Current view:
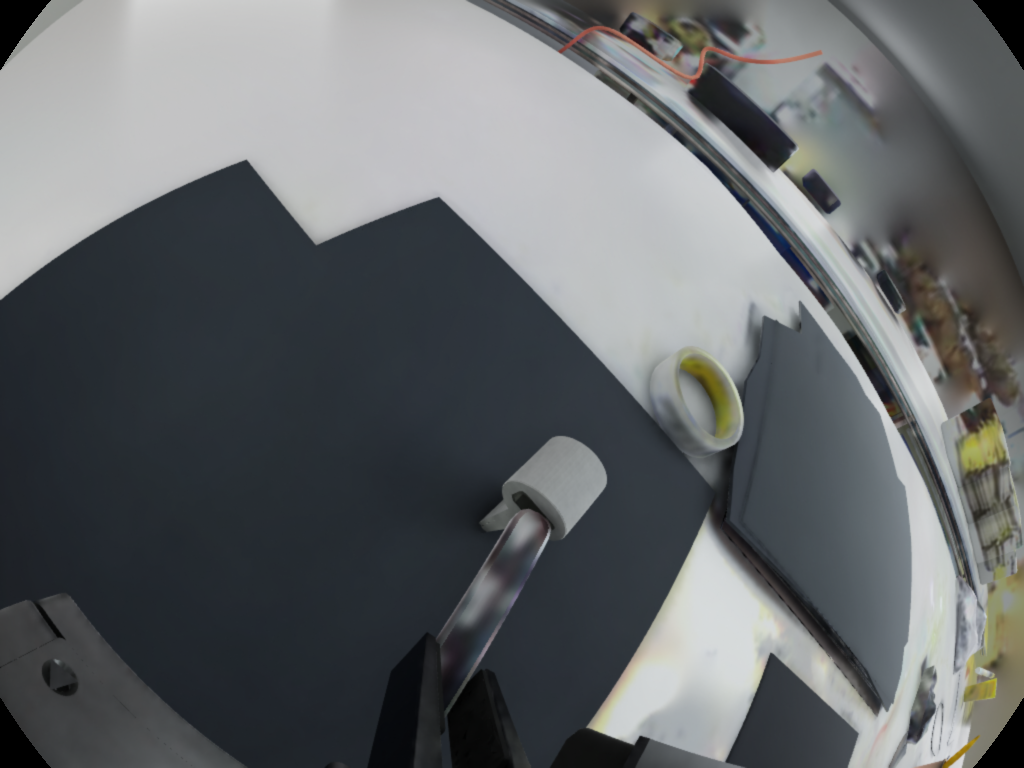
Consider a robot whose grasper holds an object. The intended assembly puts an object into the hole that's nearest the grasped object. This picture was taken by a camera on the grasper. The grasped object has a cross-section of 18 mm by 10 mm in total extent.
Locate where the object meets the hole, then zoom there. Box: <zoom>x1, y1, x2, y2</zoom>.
<zoom>440, 460, 620, 640</zoom>
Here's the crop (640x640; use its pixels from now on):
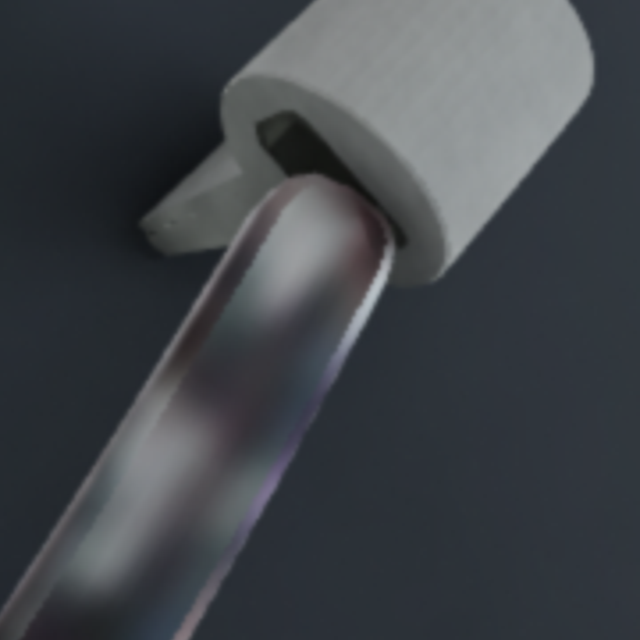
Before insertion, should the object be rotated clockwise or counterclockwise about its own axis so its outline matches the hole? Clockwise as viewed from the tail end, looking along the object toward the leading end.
Clockwise
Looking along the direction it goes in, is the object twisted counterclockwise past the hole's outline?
Yes.
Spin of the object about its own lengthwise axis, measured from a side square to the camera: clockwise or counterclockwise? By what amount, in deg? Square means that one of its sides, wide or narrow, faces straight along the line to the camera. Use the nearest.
Clockwise, 12 degrees
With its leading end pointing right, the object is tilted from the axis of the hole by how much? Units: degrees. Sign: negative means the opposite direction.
-13
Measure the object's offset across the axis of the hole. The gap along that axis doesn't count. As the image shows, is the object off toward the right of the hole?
Yes
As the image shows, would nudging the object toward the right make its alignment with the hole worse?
Yes
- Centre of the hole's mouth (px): (328, 185)
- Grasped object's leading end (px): (345, 198)
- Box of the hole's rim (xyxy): [265, 121, 395, 245]
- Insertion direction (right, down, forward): [0.64, -0.49, 0.59]
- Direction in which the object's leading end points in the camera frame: [0.46, -0.60, 0.65]
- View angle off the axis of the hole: 64 degrees
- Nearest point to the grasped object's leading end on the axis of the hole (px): (323, 190)
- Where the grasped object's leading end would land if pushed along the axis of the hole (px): (349, 193)
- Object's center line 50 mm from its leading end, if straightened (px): (70, 478)
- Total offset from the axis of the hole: 4 mm
